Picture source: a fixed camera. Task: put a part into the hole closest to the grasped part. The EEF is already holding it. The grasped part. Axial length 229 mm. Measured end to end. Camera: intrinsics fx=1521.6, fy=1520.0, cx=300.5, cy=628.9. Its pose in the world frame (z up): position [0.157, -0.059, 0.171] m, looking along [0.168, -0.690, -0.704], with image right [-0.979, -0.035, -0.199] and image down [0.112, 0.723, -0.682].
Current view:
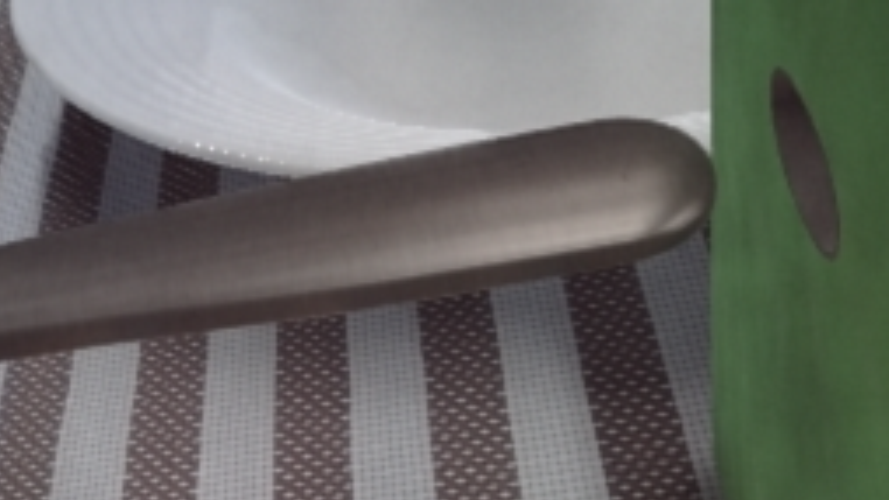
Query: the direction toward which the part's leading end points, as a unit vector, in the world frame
[-1.00, -0.05, -0.01]

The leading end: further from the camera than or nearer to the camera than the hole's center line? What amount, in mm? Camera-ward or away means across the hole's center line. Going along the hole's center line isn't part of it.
nearer, 0.6 mm

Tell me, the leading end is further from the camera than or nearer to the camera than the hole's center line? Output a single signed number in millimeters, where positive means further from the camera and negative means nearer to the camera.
-0.6

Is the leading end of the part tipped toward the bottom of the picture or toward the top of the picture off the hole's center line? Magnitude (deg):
up, 0.1 degrees

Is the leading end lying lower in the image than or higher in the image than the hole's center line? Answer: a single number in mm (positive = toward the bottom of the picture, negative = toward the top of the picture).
-0.4

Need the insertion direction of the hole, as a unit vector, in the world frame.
[-1.00, -0.04, 0.00]

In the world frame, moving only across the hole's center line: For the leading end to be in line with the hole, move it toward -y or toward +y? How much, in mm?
-y, 0.3 mm

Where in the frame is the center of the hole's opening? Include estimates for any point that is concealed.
[802, 159]

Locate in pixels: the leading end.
[713, 170]

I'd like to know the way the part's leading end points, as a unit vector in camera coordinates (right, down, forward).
[0.98, -0.15, -0.12]

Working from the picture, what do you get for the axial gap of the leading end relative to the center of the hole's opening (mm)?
7.2 mm
